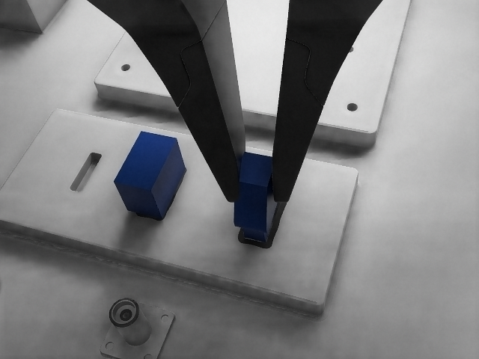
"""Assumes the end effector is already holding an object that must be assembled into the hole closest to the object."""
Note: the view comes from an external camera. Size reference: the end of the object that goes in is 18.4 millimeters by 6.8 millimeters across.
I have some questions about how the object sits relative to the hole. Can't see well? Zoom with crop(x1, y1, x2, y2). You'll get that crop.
crop(190, 140, 340, 290)
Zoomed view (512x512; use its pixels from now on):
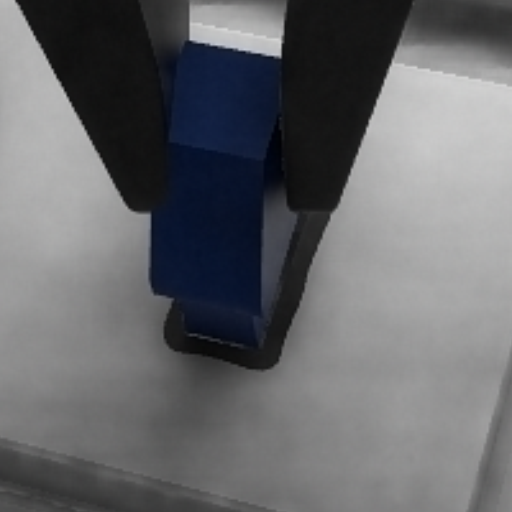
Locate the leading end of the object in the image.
[249, 252]
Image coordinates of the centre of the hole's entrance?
[252, 254]
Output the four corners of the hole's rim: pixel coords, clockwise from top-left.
[245, 162], [321, 179], [260, 353], [181, 333]
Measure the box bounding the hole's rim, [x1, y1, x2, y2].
[181, 162, 321, 353]
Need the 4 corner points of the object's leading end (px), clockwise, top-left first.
[240, 160], [310, 174], [258, 348], [185, 332]
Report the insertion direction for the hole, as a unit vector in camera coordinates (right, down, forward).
[0.10, 0.58, 0.81]
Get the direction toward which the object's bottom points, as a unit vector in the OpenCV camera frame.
[0.11, 0.52, 0.85]
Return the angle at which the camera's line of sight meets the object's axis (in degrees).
28°
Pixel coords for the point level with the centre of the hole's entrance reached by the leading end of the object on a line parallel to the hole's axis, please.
[249, 256]
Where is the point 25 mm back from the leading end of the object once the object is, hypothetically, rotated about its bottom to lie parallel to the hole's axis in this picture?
[229, 89]
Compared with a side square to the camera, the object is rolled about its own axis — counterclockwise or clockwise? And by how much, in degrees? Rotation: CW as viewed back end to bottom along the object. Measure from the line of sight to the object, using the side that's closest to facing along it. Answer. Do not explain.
clockwise, 24°
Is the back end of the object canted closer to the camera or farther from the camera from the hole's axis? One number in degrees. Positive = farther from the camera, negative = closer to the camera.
-4
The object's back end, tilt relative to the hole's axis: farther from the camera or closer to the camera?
closer
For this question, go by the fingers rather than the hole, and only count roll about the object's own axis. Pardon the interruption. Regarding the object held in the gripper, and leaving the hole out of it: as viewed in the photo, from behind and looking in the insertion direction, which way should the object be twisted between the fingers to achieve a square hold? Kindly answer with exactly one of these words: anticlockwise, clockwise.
anticlockwise
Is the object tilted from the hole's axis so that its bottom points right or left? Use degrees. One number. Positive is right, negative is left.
1
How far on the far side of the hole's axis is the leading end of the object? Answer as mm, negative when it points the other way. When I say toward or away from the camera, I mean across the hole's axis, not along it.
-0.2
